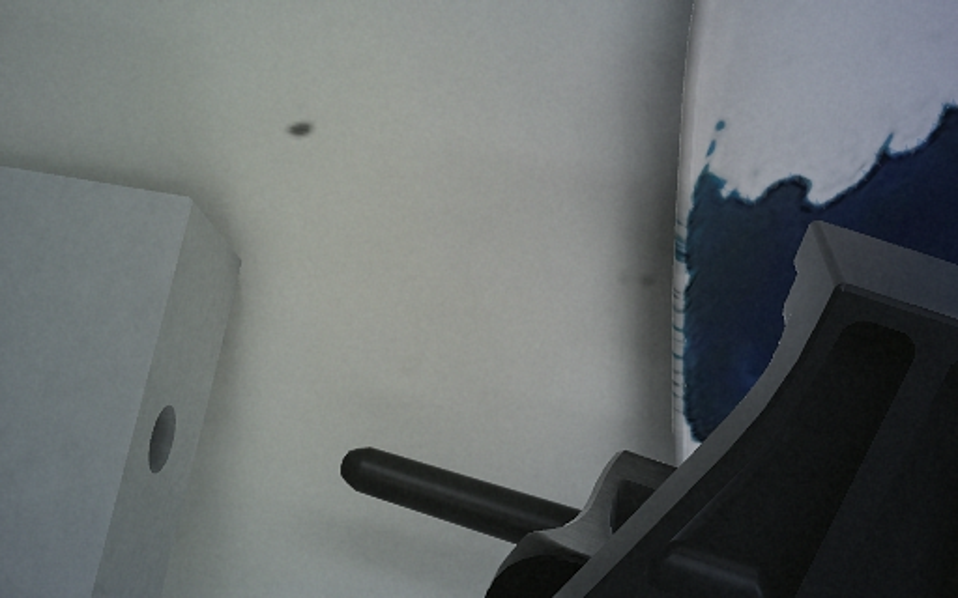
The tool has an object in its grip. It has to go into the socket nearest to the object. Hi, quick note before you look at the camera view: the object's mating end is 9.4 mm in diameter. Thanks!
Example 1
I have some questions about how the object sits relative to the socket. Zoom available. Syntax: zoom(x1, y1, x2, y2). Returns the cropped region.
zoom(90, 128, 560, 598)
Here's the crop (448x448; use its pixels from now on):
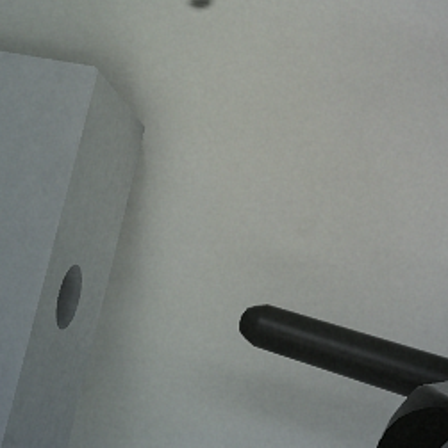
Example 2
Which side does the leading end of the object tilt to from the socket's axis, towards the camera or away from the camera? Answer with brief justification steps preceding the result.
If it were straight, the object would be seen about 81° from end-on
It's seen about 86° from end-on
Its back end leans 86 - 81 = 5° away from the camera, so its leading end points towards the camera
Answer: Towards
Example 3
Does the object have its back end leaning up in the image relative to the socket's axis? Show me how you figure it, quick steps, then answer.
Leading end at (240,318)
30 mm back along its center line: (392,366)
If it were straight, that would be at (397,346)
The difference has a component of 20.5 px down in the image
At about 5.41 px/mm, that's 20.5 / 5.41 = 3.8 mm
Its back end leans asin(3.8 / 30) = 7° that way, so its leading end points up in the image
Answer: No
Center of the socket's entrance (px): (69,296)
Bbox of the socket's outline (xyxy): [56, 264, 81, 329]
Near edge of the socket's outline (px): (58,295)
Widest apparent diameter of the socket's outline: 67 px
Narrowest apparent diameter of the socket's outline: 21 px
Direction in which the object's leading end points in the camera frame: [-0.95, -0.30, 0.00]
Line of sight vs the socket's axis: 72°
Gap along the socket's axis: 33.0 mm
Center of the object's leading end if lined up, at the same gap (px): (239,327)
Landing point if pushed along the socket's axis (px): (70,288)
